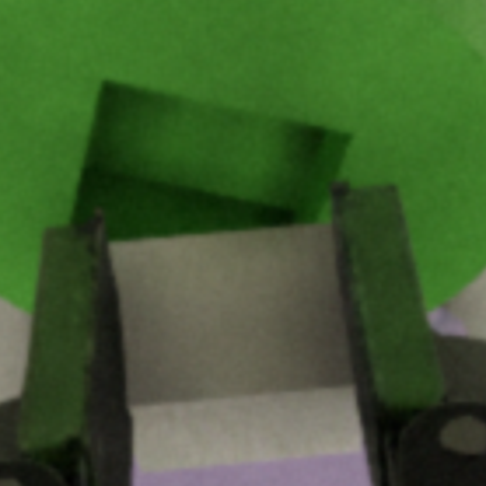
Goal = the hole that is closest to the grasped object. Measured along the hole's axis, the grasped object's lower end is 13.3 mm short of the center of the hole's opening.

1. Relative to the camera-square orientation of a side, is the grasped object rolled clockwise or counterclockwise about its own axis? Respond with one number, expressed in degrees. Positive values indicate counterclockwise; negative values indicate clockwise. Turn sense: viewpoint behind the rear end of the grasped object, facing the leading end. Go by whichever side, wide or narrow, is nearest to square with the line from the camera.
-1

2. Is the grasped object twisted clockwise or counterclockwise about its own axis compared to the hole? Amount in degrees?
16 degrees counterclockwise

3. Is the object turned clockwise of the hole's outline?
No.

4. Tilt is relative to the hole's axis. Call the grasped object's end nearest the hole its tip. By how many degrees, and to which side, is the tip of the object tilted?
9° to the left

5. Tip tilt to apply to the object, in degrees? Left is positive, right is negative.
-9°

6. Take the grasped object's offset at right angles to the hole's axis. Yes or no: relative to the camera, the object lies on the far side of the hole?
Yes

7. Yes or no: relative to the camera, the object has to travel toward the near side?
Yes

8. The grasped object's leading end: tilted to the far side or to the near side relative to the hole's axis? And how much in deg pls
13 degrees to the near side

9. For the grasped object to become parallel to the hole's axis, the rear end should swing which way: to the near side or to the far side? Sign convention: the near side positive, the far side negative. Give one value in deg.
13

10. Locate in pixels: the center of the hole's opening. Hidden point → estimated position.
[204, 184]

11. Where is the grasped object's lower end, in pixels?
[228, 274]

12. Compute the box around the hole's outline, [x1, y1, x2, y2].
[59, 79, 362, 276]

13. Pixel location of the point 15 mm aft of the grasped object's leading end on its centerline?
[239, 388]

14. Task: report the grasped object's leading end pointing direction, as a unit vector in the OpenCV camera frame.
[-0.09, -0.79, 0.60]

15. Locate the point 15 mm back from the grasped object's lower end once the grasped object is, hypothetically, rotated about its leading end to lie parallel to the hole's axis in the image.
[221, 376]

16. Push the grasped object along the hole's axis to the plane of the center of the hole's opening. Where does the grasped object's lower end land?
[233, 194]

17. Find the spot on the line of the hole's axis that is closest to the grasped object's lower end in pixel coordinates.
[197, 264]
